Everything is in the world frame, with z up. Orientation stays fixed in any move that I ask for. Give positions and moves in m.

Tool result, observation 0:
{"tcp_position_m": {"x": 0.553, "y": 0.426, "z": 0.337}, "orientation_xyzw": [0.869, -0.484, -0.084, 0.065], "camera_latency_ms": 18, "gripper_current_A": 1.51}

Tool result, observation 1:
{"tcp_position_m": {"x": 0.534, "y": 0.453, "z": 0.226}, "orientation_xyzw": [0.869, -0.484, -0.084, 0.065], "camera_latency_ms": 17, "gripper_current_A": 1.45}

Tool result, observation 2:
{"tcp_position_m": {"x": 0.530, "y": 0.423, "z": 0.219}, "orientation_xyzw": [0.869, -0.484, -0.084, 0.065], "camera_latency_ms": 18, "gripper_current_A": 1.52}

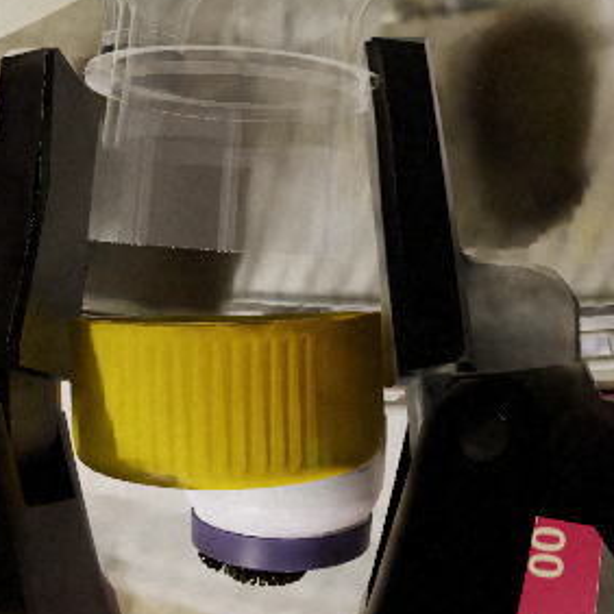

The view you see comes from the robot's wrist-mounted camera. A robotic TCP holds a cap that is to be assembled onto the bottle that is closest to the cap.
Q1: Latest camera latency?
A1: 18 ms
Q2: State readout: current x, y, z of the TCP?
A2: {"x": 0.530, "y": 0.423, "z": 0.219}
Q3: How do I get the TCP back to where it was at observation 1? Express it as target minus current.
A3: {"x": 0.004, "y": 0.030, "z": 0.007}
